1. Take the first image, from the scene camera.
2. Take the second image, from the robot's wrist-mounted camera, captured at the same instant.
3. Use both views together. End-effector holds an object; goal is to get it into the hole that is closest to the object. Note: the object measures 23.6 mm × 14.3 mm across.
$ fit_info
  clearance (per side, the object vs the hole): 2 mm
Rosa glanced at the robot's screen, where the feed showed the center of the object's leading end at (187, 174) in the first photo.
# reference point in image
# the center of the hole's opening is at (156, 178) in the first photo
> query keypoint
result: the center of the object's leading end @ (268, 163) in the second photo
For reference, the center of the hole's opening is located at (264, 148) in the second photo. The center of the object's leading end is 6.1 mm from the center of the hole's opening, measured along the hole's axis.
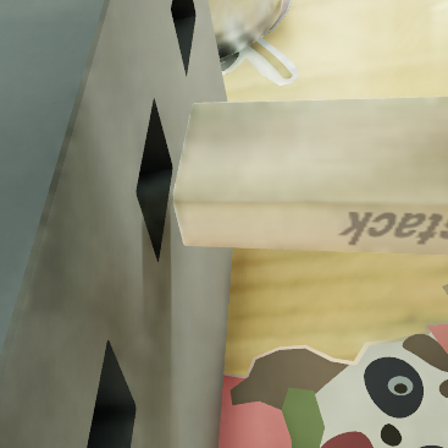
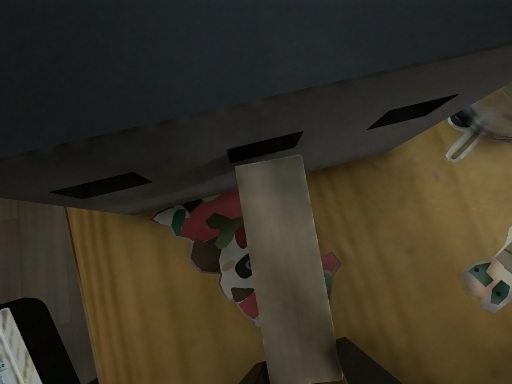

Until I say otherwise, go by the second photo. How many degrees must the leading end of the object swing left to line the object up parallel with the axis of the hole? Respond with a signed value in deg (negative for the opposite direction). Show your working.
Leading end at (268, 163)
50 mm back along its center line: (292, 299)
If it were straight, that would be at (305, 299)
The difference has a component of 13.6 px left
At about 2.85 px/mm, that's 13.6 / 2.85 = 4.8 mm
Its tail end leans asin(4.8 / 50) = 6° that way, so its leading end points right
Final answer: 6
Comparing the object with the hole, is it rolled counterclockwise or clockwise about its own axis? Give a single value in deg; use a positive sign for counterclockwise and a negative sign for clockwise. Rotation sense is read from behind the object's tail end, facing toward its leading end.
8
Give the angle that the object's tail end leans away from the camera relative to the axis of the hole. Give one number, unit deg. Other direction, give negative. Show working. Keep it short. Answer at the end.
Leading end at (268, 163)
50 mm back along its center line: (292, 299)
If it were straight, that would be at (305, 299)
The difference has a component of 2.3 px farther from the camera
At about 0.87 px/mm, that's 2.3 / 0.87 = 2.6 mm
Its tail end leans asin(2.6 / 50) = 3° that way, so its leading end points closer to the camera
Final answer: 3
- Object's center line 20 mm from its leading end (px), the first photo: (297, 174)
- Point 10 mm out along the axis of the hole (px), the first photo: (208, 173)
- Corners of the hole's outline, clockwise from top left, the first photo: (154, 96), (173, 167), (158, 264), (135, 192)
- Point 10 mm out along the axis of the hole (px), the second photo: (271, 173)
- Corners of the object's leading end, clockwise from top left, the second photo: (234, 165), (301, 153), (298, 161), (240, 171)
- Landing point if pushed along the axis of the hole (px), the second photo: (264, 148)
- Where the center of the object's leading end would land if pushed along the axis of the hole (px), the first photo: (155, 177)
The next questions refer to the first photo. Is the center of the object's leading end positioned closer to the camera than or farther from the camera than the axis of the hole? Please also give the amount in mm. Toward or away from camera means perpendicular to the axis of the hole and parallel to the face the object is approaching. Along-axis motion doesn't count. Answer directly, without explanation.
0.1 mm closer
